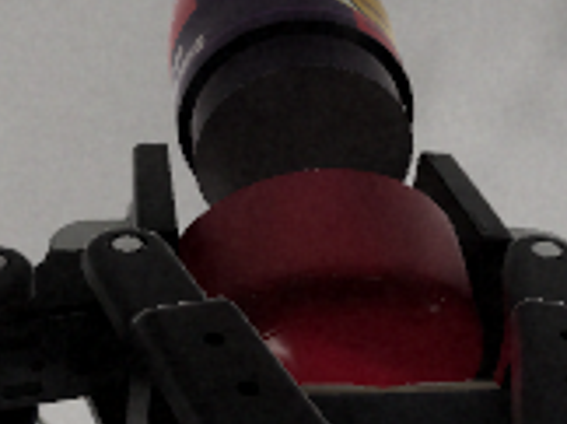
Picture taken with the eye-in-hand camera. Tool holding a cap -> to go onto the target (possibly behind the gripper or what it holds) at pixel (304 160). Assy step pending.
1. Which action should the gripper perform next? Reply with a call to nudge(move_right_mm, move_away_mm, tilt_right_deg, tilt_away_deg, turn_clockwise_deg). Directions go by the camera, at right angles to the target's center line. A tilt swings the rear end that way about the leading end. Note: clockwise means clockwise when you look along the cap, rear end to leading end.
nudge(2.8, -3.3, 0, -3, 0)
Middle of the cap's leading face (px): [312, 282]
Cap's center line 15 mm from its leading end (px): [323, 353]
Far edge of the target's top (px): [320, 240]
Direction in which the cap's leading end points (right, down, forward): [0.04, -0.65, 0.76]
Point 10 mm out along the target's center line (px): [312, 194]
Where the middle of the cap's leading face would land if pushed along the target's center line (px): [293, 176]
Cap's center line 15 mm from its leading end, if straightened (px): [323, 350]
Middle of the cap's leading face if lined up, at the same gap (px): [326, 265]
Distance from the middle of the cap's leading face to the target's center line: 4 mm
